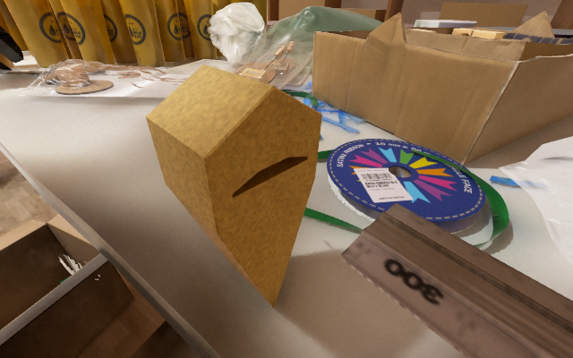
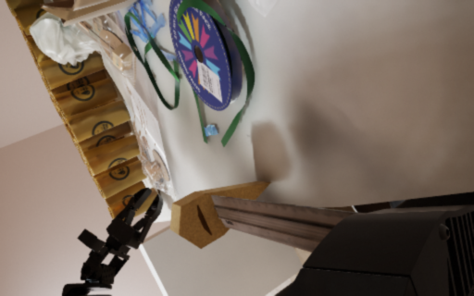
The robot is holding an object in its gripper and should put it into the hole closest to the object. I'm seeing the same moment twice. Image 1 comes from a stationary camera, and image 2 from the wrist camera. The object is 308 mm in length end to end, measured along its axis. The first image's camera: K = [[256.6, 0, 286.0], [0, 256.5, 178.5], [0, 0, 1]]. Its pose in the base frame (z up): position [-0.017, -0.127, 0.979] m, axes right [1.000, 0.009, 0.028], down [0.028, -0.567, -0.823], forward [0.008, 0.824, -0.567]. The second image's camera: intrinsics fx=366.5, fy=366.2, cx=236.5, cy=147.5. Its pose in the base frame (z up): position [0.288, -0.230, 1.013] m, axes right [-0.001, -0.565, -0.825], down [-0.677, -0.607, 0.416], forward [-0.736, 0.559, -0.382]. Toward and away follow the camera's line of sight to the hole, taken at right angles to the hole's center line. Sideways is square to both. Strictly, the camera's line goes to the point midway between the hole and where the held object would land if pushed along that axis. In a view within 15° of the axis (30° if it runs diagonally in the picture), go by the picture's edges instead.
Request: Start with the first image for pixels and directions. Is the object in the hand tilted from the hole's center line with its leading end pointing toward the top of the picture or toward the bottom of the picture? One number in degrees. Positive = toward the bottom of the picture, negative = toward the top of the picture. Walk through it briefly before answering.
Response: Leading end at [371, 224]
30 mm back along its center line: [486, 297]
If it were straight, that would be at [489, 292]
The difference has a component of 6.2 px toward the bottom of the picture
At about 4.36 px/mm, that's 6.2 / 4.36 = 1.4 mm
Its tail end leans asin(1.4 / 30) = 3° that way, so its leading end points toward the top of the picture
Answer: -3
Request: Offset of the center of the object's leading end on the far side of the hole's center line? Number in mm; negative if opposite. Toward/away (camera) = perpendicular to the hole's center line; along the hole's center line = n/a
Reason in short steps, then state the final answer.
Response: The first image: leading end at [371, 224], hole at [274, 170]
The second image: leading end at [217, 211], hole at [203, 221]
Let g be the gap along the axis, d the offset away from the first image's camera, and s the offset downward in the first image
s ≈ -0.7 mm
In the first image it looks 32.7 mm out along the axis: 0.79 g + 0.62 d = 32.7
In the second image it looks -12.3 mm across the axis (down is positive): -0.99 d - 0.11 s = -12.3
Solving: g = 31.6 mm, d = 12.5 mm
Answer: 12.5
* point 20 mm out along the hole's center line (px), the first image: [323, 198]
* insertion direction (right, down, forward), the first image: [-0.71, -0.42, 0.57]
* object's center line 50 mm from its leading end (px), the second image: [243, 217]
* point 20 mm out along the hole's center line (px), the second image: [209, 223]
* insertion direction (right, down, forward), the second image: [-0.39, 0.06, 0.92]
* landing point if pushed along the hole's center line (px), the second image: [206, 208]
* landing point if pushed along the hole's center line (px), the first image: [293, 179]
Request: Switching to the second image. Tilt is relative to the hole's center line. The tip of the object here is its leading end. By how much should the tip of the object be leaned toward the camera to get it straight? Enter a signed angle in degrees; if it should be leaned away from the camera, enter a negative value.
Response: -3°
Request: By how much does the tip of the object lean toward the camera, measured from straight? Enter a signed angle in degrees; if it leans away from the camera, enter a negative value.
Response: 3°
